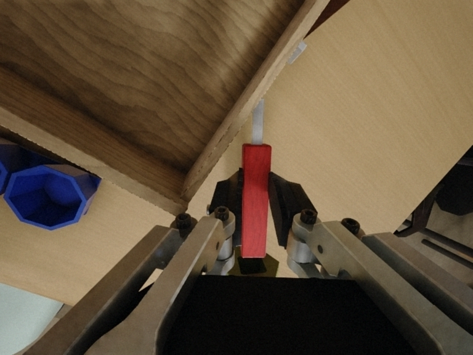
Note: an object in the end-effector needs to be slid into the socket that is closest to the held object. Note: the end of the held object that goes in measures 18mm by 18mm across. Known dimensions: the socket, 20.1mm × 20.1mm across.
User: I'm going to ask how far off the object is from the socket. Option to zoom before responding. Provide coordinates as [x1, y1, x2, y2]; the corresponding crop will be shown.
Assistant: [190, 190, 330, 330]
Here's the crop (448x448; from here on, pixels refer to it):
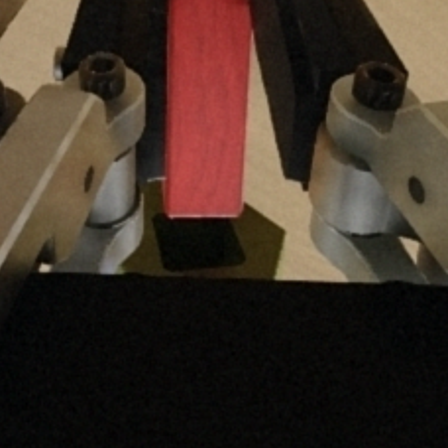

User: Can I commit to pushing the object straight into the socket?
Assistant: No. Twist the object 6° counterclockwise, as seen from its tail end. Then slide it straight in.

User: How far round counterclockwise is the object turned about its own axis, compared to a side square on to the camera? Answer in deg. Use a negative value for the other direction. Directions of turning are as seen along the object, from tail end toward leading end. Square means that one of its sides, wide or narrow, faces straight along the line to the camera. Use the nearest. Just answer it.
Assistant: +9

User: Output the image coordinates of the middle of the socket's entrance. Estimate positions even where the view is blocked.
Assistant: [197, 237]

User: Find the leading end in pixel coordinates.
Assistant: [199, 196]

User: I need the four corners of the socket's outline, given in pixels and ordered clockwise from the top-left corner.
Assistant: [150, 214], [224, 207], [248, 264], [164, 273]

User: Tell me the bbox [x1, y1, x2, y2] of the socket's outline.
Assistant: [150, 207, 248, 273]

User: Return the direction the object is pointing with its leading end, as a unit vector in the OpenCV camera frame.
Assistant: [-0.01, 0.97, 0.25]

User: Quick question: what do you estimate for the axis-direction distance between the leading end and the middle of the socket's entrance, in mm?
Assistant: 12

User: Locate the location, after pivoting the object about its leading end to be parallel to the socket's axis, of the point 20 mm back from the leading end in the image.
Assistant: [203, 122]

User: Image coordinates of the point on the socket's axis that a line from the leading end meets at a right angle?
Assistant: [199, 195]
